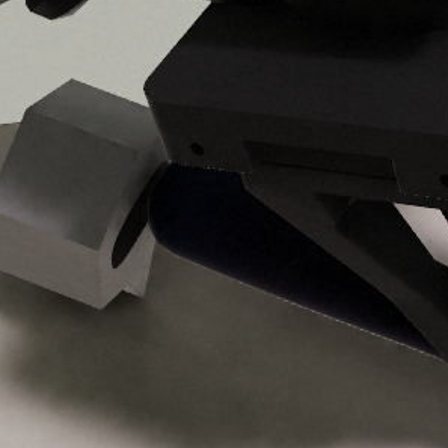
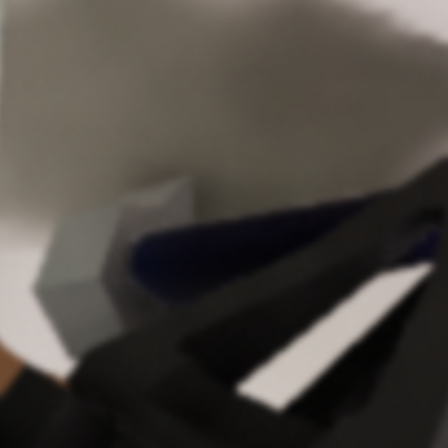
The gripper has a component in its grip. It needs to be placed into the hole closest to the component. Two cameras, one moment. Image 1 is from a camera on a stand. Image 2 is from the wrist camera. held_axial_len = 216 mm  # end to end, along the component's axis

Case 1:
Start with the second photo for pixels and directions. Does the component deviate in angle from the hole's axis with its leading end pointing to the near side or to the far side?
near side
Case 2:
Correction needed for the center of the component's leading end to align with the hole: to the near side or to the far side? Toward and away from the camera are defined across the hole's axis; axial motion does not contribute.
far side
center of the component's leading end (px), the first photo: (158,183)
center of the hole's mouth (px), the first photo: (140,213)
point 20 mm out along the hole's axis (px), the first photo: (228,247)
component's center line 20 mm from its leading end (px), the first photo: (244,222)
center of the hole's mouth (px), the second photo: (161,277)
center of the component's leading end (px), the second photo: (144,278)
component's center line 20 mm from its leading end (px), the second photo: (210,265)
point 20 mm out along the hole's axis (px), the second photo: (223,265)
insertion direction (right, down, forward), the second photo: [-0.74, 0.14, 0.66]
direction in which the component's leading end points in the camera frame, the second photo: [-0.78, 0.15, 0.60]
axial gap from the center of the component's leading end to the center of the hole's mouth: 1.2 mm
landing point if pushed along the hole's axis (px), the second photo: (140,278)
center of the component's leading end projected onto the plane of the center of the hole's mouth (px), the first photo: (153,181)
